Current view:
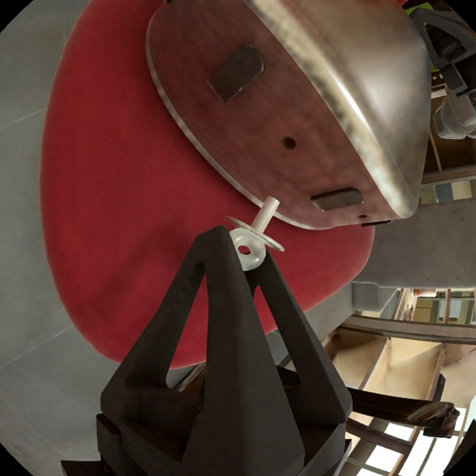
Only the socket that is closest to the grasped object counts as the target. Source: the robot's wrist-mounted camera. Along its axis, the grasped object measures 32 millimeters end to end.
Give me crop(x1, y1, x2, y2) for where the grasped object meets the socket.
crop(190, 120, 350, 280)
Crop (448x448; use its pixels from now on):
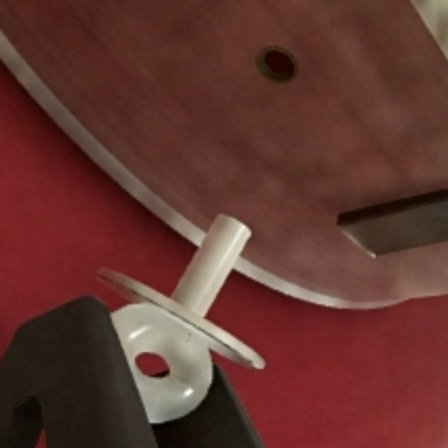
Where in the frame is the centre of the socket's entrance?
x=276, y=66
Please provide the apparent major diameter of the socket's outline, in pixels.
36 px
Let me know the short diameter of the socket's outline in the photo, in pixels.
27 px
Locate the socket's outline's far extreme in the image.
x=270, y=78
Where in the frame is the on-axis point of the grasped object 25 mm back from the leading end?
x=147, y=375
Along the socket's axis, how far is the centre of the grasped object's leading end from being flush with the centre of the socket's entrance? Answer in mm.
33.0 mm
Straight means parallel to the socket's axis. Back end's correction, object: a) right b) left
a
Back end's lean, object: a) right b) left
b
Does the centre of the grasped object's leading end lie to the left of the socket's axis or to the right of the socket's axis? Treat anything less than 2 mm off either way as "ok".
Right
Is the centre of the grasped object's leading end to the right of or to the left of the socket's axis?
Right
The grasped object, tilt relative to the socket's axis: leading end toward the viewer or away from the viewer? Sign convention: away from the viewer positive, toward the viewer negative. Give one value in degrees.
-22
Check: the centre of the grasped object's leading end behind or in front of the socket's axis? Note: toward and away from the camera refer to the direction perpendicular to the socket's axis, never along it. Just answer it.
Behind
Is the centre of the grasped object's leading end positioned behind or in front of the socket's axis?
Behind
